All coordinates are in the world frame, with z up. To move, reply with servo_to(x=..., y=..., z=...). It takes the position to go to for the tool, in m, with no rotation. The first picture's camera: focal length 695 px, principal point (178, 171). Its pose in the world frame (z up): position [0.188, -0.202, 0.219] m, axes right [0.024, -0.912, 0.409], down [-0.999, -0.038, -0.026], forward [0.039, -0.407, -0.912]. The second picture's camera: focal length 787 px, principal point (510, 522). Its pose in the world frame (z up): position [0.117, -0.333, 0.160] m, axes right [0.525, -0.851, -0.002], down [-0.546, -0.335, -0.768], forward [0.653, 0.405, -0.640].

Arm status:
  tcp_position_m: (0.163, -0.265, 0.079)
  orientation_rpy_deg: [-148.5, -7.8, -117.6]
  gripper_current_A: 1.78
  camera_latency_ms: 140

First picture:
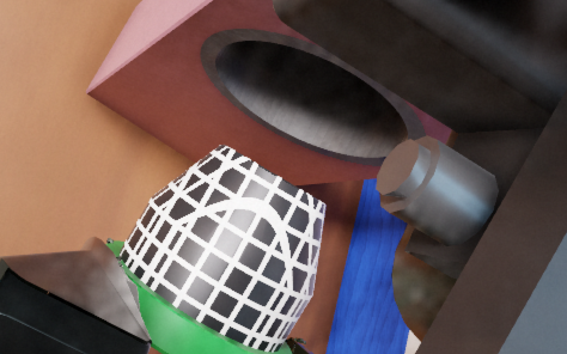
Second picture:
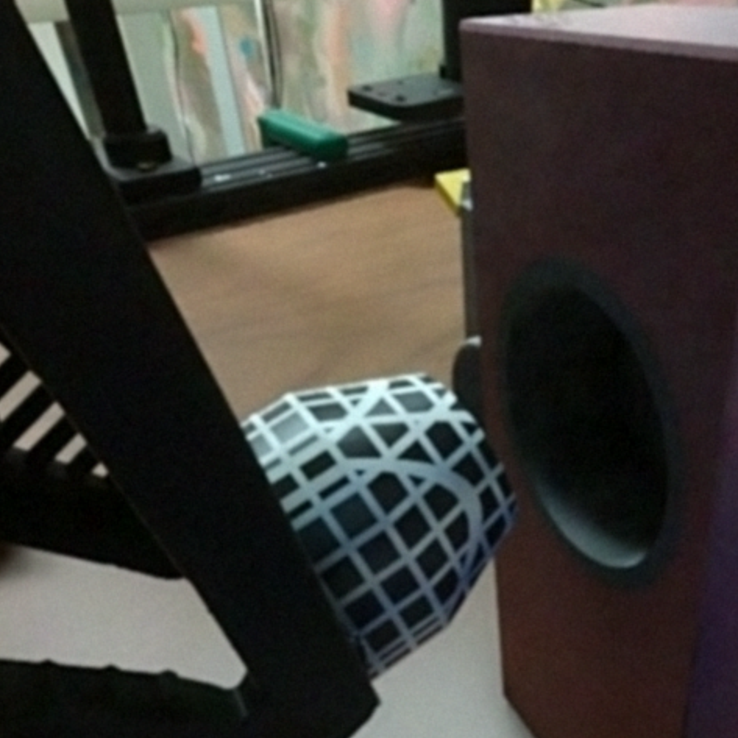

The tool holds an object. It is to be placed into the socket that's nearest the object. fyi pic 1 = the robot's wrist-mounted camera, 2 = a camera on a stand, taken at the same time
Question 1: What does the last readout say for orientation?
[-148.5, -7.8, -117.6]

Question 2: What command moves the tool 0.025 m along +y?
servo_to(x=0.163, y=-0.240, z=0.079)

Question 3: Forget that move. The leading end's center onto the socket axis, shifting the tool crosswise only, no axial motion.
servo_to(x=0.163, y=-0.266, z=0.077)
